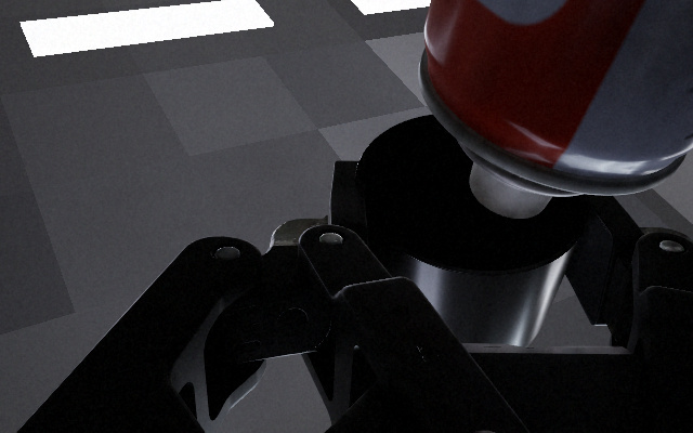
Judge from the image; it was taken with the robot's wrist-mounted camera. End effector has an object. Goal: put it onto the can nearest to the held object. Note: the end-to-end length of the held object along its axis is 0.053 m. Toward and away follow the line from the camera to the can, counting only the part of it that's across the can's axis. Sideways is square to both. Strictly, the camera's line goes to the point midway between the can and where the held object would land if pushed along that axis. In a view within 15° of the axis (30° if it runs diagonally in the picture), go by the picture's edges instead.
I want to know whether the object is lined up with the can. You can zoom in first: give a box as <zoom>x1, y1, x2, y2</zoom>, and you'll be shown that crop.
<zoom>330, 90, 670, 430</zoom>
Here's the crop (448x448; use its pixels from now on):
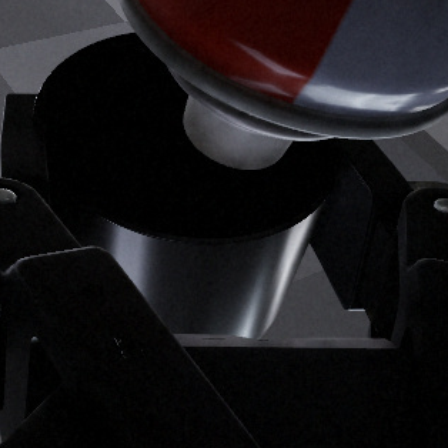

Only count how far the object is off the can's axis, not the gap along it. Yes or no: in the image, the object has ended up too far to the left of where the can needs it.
Yes

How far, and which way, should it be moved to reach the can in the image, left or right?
7.8 mm right

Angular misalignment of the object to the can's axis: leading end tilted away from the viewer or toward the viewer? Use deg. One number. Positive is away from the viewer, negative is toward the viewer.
-4

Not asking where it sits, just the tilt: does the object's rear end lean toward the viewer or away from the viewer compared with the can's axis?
Away

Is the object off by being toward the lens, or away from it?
Away from the lens, 7.3 mm.

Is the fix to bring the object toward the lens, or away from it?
Toward the lens, 7.3 mm.

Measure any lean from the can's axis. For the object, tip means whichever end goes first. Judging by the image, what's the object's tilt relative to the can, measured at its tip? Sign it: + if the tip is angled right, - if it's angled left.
-7°

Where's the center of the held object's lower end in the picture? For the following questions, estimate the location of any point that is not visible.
[185, 123]

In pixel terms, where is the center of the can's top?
[232, 135]

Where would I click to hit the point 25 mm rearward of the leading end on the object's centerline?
[164, 218]

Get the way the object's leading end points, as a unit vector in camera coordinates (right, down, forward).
[0.03, -0.69, -0.72]

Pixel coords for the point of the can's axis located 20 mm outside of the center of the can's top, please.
[193, 217]

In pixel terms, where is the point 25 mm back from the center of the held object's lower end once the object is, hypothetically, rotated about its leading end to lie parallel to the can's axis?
[146, 218]

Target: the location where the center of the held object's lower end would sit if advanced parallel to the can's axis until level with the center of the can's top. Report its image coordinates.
[198, 91]
